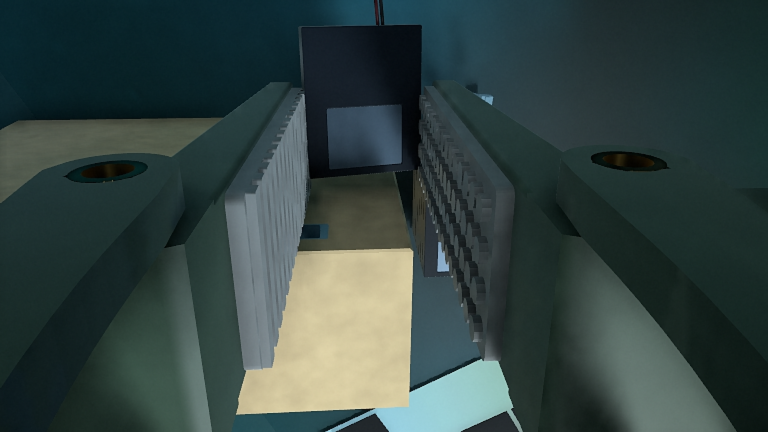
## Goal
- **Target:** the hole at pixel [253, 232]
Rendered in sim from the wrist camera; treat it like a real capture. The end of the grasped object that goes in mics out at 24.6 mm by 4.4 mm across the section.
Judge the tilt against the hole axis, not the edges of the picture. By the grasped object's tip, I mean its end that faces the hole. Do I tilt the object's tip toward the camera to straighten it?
No.
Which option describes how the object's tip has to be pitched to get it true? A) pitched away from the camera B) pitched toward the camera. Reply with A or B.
A
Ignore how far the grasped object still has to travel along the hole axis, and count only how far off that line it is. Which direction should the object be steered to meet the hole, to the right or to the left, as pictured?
It should be steered to the left.
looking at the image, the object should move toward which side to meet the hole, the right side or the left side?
the left side
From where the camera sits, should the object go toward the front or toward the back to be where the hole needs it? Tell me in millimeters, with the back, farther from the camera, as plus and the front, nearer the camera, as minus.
-14.7 mm
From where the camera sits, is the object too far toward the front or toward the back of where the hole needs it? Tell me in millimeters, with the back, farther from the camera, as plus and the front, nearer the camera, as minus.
+14.7 mm
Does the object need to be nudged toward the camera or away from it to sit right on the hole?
Toward it
